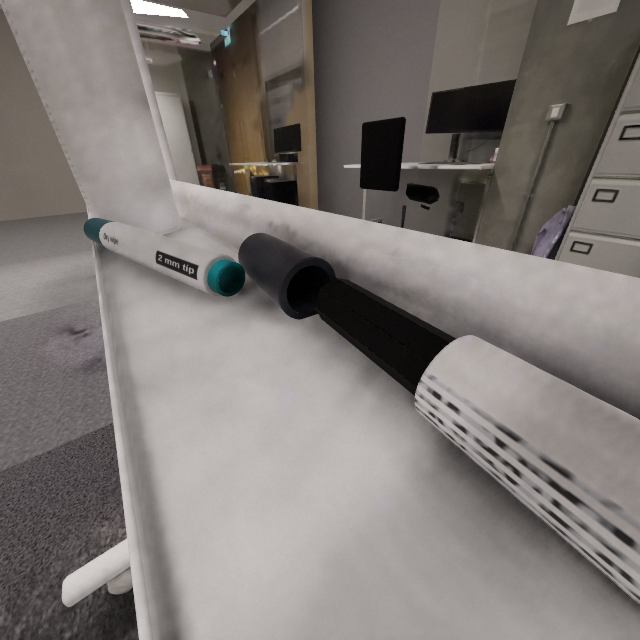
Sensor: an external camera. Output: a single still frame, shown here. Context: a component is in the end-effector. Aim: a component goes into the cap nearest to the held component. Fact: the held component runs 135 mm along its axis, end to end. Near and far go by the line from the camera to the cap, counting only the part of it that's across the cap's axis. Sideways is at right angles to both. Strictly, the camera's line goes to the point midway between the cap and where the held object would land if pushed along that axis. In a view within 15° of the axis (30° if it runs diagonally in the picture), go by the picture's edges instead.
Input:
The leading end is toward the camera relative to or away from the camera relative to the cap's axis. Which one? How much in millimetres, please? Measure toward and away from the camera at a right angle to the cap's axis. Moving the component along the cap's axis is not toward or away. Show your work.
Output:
Leading end at (334, 299), cap at (308, 289)
Gap along the axis ≈ 7.4 mm
Pushed straight in, it lands at (321, 290)
Its miss has a component of 10.9 px away from the camera
Scale that way ≈ 2.56 px/mm
Offset = 10.9 / 2.56 = 4.3 mm
Final answer: away, 4.3 mm

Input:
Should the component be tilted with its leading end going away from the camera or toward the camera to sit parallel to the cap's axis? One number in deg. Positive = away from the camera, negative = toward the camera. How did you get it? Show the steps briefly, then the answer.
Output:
Leading end at (334, 299)
50 mm back along its center line: (509, 418)
If it were straight, that would be at (511, 417)
The difference has a component of 1.0 px toward the camera
At about 1.35 px/mm, that's 1.0 / 1.35 = 0.7 mm
Its back end leans asin(0.7 / 50) = 1° that way, so its leading end points away from the camera
Final answer: -1

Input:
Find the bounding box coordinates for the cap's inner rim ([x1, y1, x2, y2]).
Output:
[286, 265, 330, 312]

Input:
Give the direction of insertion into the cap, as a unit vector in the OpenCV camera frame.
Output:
[-0.53, -0.43, 0.73]

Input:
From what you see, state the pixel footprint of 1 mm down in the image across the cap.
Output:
3.3

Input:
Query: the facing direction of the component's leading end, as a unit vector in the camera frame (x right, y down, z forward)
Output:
[-0.51, -0.43, 0.74]
